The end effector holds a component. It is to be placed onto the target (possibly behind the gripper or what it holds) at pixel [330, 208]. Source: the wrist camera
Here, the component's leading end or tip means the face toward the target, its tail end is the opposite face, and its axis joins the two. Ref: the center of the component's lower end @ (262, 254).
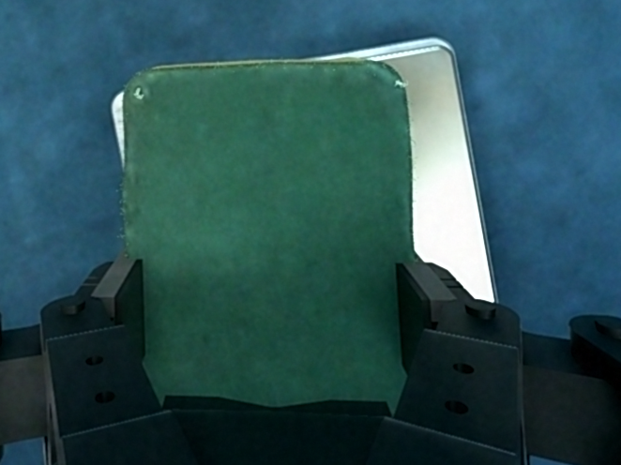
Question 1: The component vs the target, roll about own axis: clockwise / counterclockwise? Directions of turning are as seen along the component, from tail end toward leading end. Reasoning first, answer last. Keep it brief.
Across its leading end, its midline runs from (141, 253) to (391, 255)
Matched to the target, that would run from (142, 269) to (388, 237)
So it's rolled about 8° clockwise
Final answer: Clockwise
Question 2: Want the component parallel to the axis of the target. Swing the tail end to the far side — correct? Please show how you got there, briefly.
Leading end at (262, 254)
30 mm back along its center line: (260, 297)
If it were straight, that would be at (261, 315)
The difference has a component of 17.2 px to the near side
At about 4.27 px/mm, that's 17.2 / 4.27 = 4.0 mm
Its tail end leans asin(4.0 / 30) = 8° that way, so its leading end points to the far side
Final answer: Yes
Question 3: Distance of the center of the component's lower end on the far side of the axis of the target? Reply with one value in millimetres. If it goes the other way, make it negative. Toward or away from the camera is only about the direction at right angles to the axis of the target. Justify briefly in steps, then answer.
Leading end at (262, 254), target at (330, 208)
Gap along the axis ≈ 38.7 mm
Pushed straight on, it lands at (262, 203)
Its miss has a component of 12.3 px to the near side
Scale that way ≈ 2.82 px/mm
Offset = 12.3 / 2.82 = 4.4 mm
Final answer: -4.4
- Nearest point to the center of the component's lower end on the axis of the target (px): (346, 262)
